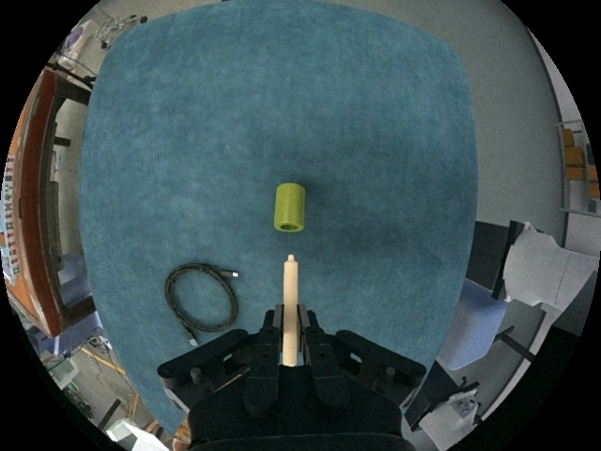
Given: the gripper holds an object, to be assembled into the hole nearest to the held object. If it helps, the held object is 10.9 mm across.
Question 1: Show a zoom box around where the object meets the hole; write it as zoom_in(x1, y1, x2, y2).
zoom_in(230, 210, 340, 320)
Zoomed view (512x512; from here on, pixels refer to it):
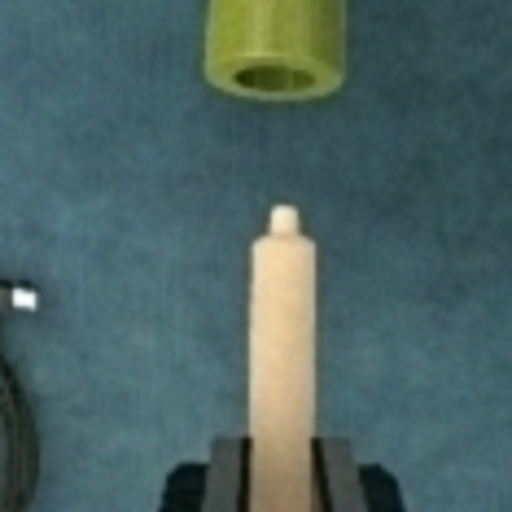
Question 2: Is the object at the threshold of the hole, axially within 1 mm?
no
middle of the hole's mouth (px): [274, 79]
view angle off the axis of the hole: 72°
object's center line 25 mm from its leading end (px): [282, 348]
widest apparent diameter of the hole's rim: 82 px
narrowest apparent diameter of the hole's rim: 26 px
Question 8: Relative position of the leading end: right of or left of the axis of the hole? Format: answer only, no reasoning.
right
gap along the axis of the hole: 25.6 mm
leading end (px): [285, 207]
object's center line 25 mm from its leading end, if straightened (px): [279, 348]
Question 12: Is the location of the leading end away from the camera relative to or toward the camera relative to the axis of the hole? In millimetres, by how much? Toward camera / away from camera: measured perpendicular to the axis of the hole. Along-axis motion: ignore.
Can't tell exactly from this view: somewhere between 10.0 mm toward and 1.0 mm away. I'd look again from closer, or from another side.
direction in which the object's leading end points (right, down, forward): [0.01, -0.95, 0.32]
